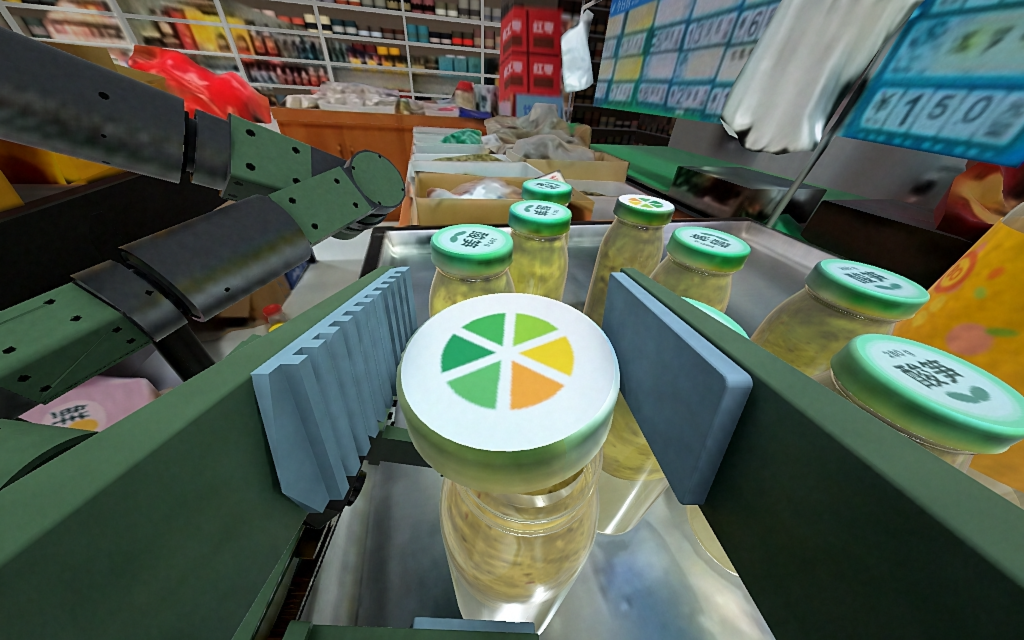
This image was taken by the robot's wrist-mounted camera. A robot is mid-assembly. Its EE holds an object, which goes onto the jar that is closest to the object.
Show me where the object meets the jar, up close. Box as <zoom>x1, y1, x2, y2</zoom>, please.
<zoom>370, 270, 740, 640</zoom>
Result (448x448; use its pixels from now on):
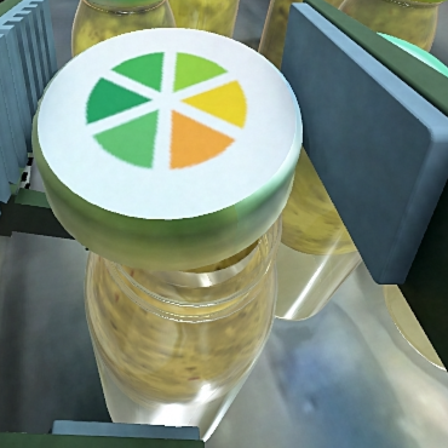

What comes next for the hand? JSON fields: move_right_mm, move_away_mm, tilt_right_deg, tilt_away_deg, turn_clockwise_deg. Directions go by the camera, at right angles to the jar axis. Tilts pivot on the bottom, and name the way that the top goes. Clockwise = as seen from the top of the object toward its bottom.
{"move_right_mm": 6.9, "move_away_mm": 2.1, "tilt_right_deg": 4, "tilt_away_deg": 3, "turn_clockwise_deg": 0}
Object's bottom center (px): [168, 141]
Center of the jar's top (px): [192, 189]
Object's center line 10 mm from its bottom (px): [167, 109]
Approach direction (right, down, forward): [-0.06, 0.80, 0.60]
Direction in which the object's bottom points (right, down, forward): [0.02, 0.77, 0.63]
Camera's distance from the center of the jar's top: 9.7 cm
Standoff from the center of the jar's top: 19.3 mm
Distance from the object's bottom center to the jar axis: 7.2 mm
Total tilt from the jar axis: 5 degrees
